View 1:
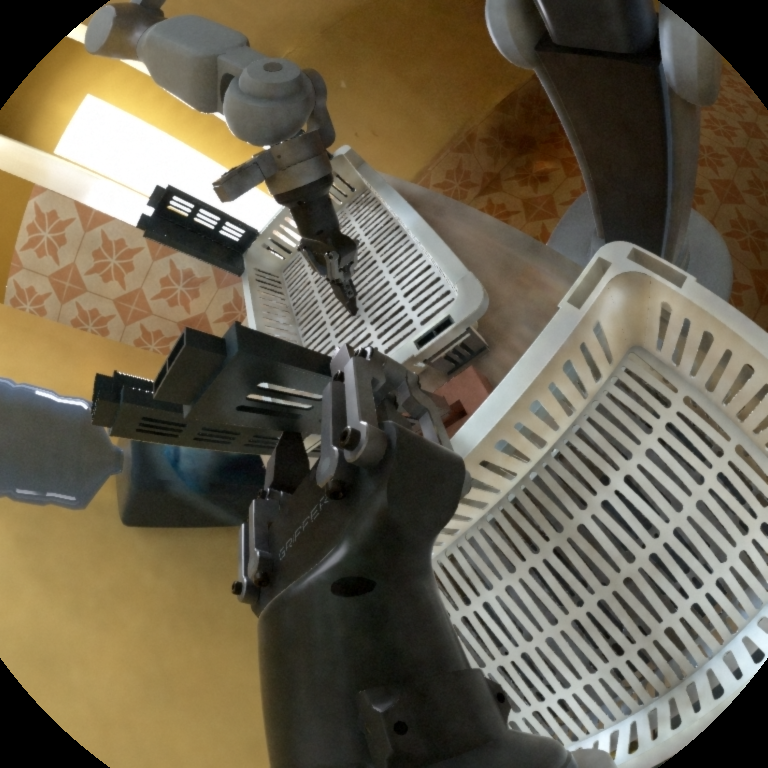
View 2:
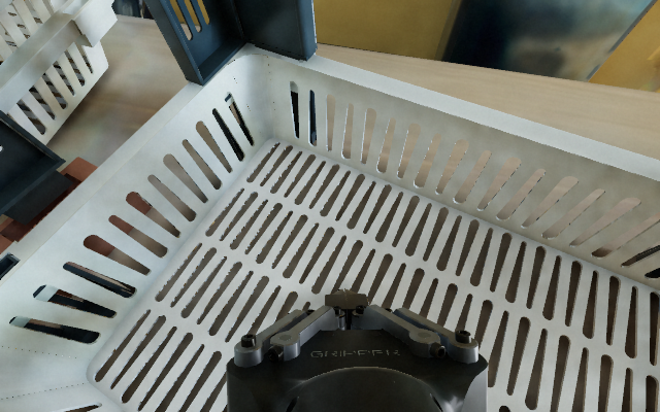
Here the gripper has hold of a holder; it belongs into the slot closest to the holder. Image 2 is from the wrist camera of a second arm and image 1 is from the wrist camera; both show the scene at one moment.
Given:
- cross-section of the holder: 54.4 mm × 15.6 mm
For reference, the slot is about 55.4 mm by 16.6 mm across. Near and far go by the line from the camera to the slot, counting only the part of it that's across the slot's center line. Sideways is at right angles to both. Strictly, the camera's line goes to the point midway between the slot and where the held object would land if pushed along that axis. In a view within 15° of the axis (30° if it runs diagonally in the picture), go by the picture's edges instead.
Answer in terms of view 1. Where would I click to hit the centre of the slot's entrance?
(439, 422)
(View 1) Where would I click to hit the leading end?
(431, 420)
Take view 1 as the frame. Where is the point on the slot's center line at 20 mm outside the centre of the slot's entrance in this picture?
(429, 420)
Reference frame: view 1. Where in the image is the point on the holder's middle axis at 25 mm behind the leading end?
(418, 418)
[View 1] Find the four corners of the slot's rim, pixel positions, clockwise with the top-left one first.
(412, 430), (459, 399), (467, 414), (419, 445)
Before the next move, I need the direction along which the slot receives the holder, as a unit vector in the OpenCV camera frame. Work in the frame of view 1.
[0.57, 0.22, 0.79]
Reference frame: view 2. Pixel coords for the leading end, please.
(46, 200)
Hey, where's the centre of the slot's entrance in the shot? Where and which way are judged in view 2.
(42, 206)
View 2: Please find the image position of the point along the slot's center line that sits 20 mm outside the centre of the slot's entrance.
(16, 191)
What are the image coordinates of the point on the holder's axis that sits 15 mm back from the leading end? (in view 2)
(27, 188)
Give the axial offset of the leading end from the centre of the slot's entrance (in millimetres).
4.1
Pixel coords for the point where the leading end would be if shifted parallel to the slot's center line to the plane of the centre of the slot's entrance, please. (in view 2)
(51, 203)
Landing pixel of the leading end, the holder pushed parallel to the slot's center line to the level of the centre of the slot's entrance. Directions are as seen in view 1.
(433, 421)
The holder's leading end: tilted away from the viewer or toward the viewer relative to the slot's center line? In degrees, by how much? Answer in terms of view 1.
1.6 degrees away
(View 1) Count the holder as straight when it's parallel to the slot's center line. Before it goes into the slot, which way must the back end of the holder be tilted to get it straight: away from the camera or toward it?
The back end must be tilted 1.6° away from the camera.
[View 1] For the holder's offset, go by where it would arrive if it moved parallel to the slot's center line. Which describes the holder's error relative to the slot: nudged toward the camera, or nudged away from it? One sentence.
It's nudged away from the camera.
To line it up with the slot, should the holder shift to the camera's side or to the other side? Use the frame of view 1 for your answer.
the camera's side
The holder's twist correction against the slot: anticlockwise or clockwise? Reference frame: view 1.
The twist correction is anticlockwise.
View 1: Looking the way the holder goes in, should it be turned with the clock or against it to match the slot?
Against it
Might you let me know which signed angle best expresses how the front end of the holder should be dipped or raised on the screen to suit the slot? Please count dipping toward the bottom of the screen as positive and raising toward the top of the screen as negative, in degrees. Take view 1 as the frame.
+1.9°
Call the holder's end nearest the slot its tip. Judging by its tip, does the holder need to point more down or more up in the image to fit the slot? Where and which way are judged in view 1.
down
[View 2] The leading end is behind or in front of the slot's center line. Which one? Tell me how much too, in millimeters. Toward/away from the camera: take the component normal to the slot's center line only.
4.1 mm in front
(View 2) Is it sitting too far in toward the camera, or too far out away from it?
Too far in toward the camera
